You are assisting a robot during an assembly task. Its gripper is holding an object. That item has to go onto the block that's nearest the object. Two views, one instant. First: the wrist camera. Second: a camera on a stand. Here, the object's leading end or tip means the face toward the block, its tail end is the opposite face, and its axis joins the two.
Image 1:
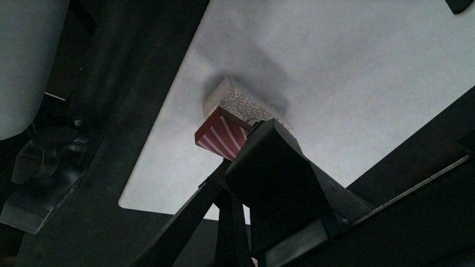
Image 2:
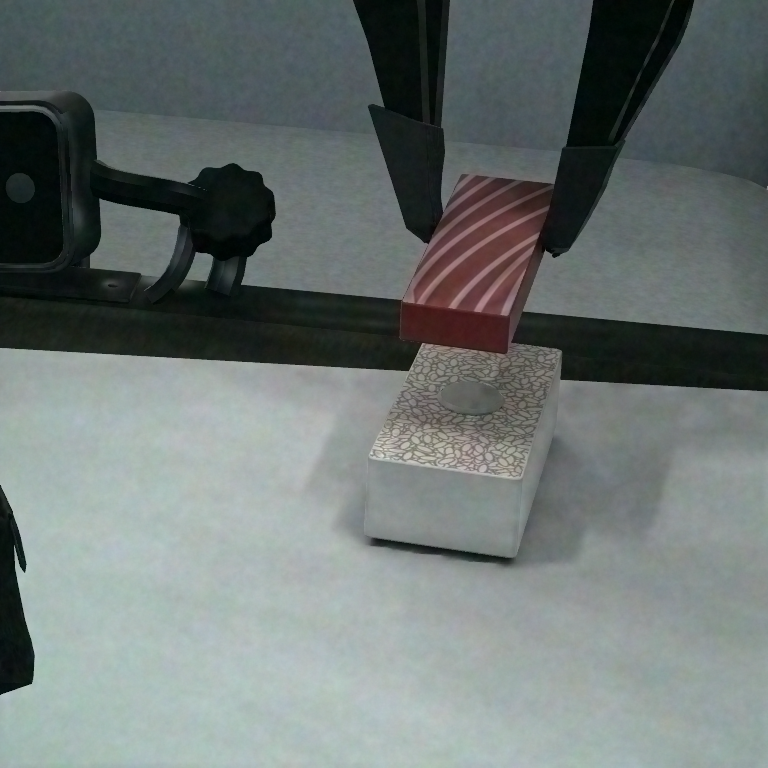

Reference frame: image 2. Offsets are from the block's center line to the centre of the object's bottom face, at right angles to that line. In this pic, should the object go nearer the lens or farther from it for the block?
Nearer
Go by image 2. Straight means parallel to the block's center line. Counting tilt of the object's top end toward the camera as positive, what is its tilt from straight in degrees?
1.6°
